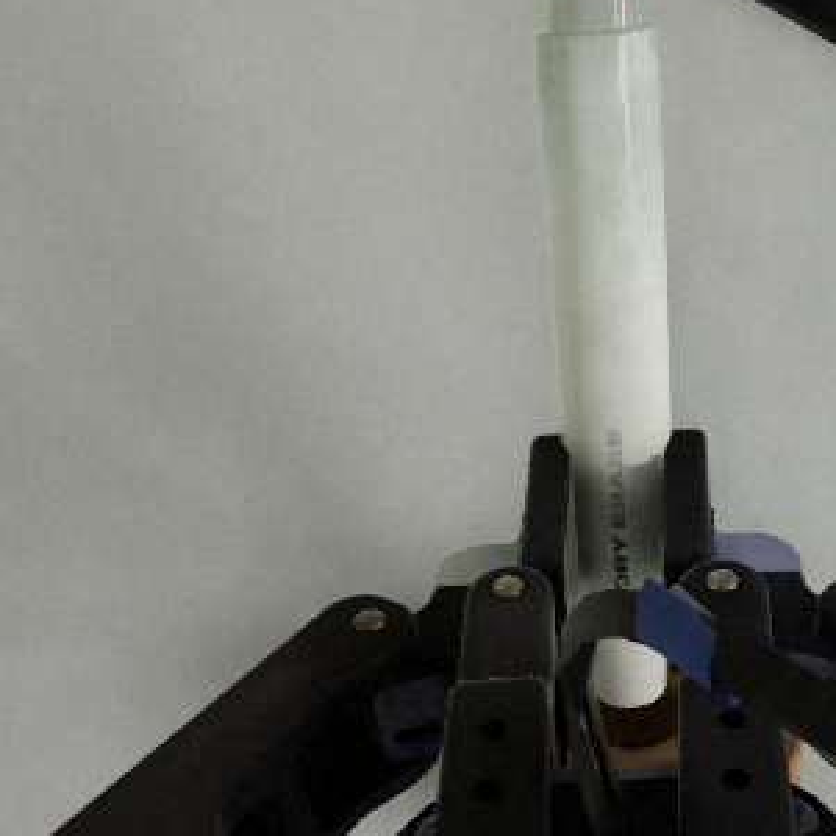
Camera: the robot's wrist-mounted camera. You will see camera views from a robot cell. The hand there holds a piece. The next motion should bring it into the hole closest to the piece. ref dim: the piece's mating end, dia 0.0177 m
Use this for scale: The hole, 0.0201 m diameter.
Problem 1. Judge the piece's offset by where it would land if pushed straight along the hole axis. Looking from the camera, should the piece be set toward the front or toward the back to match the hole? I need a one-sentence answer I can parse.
It should be set toward the front.

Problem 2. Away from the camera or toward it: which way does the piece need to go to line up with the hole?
toward

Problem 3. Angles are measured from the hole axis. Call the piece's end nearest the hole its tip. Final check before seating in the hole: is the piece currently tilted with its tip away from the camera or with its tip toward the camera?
It is tilted with its tip 6.1° toward the camera.

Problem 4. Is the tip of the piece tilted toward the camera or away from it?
toward
